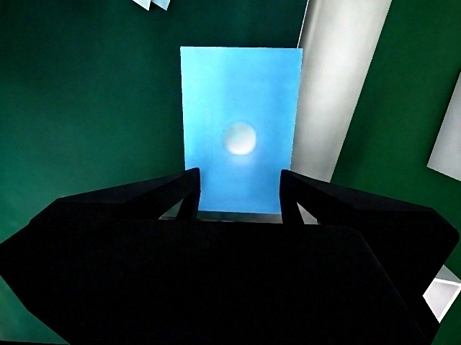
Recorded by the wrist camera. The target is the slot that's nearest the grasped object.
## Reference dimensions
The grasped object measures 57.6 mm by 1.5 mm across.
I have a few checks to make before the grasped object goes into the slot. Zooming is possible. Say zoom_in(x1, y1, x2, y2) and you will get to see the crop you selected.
zoom_in(100, 0, 360, 260)
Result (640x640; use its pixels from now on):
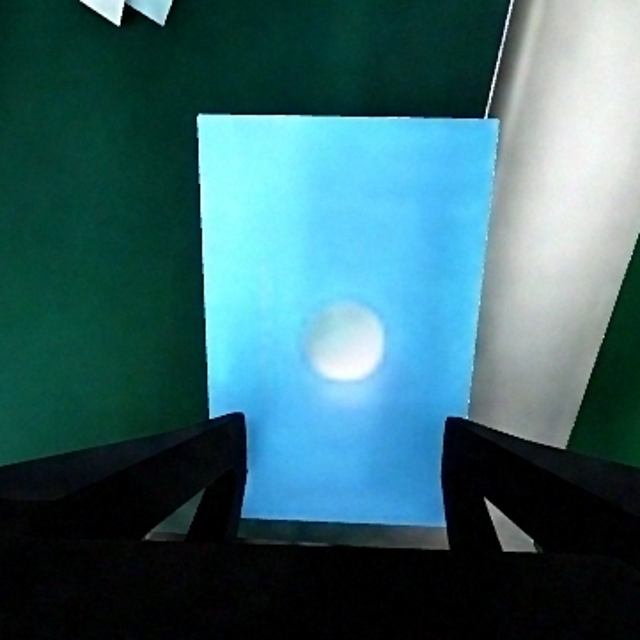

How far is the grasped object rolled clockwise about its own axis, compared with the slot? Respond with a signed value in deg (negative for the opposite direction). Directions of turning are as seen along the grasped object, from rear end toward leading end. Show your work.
Across its leading end, its midline runs from (213, 515) to (455, 526)
Matched to the slot, that would run from (215, 512) to (456, 530)
So it's rolled about 4° anticlockwise
Final answer: -4

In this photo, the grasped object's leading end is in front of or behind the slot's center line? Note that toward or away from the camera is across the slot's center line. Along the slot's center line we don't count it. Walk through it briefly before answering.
Leading end at (333, 521), slot at (261, 542)
Gap along the axis ≈ 8.7 mm
Pushed straight in, it lands at (332, 552)
Its miss has a component of 11.0 px toward the viewer
Scale that way ≈ 2.17 px/mm
Offset = 11.0 / 2.17 = 5.1 mm
Final answer: In front

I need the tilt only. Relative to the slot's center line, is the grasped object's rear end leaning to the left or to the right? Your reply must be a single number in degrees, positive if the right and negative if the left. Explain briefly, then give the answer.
Leading end at (333, 521)
50 mm back along its center line: (340, 308)
If it were straight, that would be at (337, 309)
The difference has a component of 3.7 px to the right
At about 4.75 px/mm, that's 3.7 / 4.75 = 0.8 mm
Its rear end leans asin(0.8 / 50) = 1° that way, so its leading end points to the left
Final answer: 1

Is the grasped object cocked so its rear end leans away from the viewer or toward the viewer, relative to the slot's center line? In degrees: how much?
Away, 1°

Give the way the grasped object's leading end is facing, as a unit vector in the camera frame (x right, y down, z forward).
[-0.02, 0.95, 0.31]
